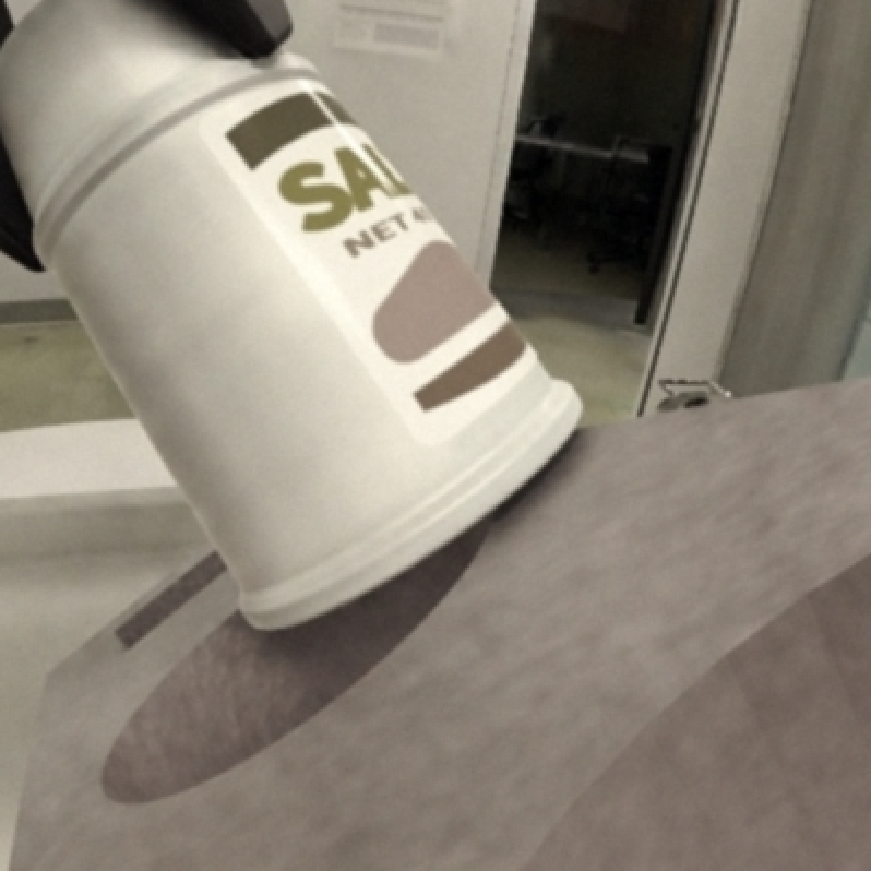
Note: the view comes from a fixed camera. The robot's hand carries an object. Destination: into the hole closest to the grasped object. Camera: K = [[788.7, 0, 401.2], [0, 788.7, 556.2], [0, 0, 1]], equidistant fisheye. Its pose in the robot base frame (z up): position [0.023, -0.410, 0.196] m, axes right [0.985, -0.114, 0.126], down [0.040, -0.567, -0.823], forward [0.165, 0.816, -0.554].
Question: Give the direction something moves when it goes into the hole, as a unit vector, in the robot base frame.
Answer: [0.62, -0.30, -0.72]
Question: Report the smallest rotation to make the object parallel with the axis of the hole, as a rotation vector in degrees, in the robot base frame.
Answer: [1, 0, 1]
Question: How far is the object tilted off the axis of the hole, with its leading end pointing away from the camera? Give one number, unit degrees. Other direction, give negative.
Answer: -1
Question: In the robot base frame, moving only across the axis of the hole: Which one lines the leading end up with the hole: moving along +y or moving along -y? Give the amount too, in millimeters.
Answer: 13.3 mm -y
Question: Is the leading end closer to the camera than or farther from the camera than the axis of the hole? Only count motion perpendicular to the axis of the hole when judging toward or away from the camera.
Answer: Farther
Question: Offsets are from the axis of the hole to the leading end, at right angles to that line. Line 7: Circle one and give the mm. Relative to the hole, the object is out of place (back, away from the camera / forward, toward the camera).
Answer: Back, away from the camera, 8.6 mm
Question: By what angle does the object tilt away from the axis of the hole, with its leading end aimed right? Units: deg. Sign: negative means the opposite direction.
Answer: -1
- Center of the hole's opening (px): [286, 630]
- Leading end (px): [412, 507]
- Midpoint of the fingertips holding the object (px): [152, 157]
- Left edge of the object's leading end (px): [251, 621]
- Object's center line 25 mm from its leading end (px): [289, 326]
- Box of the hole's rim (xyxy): [101, 488, 492, 803]
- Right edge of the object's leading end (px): [565, 399]
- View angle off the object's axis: 78 degrees
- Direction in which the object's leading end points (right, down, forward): [0.55, 0.80, 0.24]
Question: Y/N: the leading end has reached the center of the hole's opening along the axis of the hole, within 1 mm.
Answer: Yes
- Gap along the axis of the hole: 0.8 mm
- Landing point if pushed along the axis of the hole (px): [415, 512]
